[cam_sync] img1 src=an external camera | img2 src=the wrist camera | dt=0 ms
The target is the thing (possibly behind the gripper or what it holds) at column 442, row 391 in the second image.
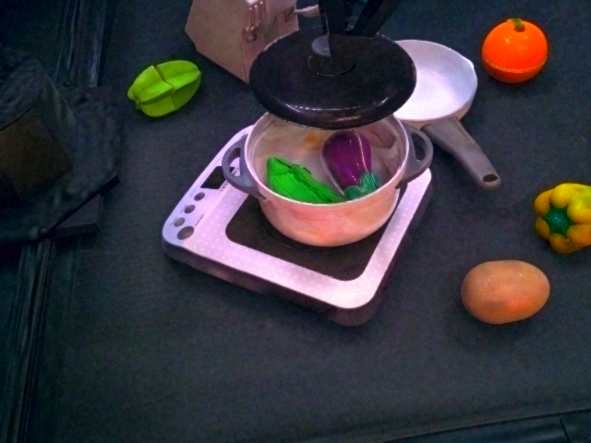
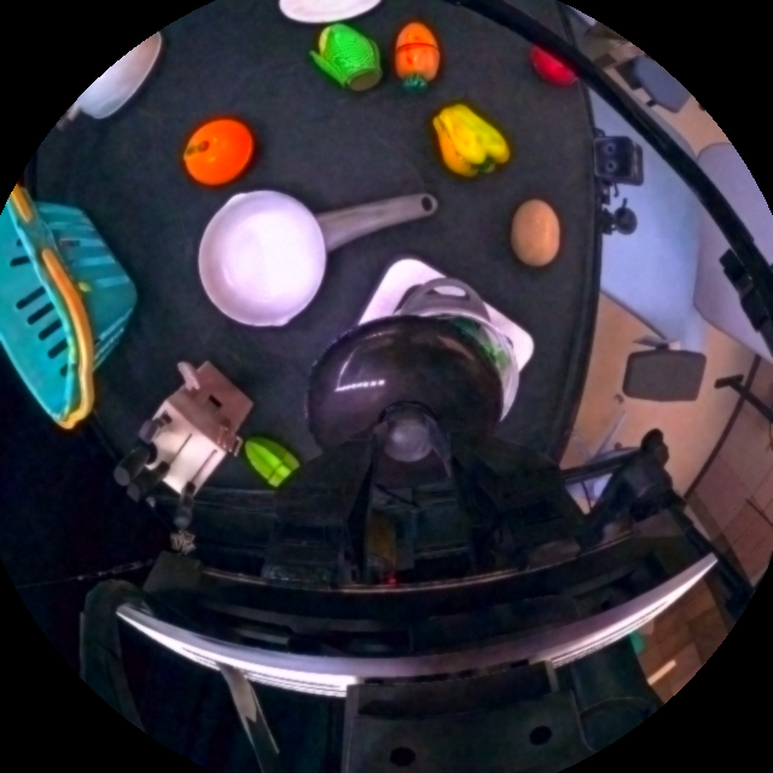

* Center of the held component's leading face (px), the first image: (331, 76)
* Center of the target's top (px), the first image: (325, 144)
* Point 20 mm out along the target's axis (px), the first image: (324, 122)
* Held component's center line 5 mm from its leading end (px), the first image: (331, 70)
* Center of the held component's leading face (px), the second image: (404, 413)
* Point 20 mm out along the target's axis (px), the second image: (447, 408)
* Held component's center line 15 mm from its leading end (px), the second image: (405, 429)
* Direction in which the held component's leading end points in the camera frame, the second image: [0.01, -0.48, 0.88]
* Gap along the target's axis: 35.7 mm
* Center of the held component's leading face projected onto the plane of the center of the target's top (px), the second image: (401, 382)
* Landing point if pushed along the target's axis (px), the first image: (333, 116)
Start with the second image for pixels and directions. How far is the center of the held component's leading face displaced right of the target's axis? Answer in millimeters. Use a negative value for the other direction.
-25.8
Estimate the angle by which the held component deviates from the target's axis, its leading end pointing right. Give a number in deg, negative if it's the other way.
+0.7
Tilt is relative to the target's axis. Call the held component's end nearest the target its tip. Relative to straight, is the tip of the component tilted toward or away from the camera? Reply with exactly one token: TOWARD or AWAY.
AWAY
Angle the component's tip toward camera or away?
toward
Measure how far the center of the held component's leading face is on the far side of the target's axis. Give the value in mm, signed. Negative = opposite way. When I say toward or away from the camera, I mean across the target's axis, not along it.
-14.8
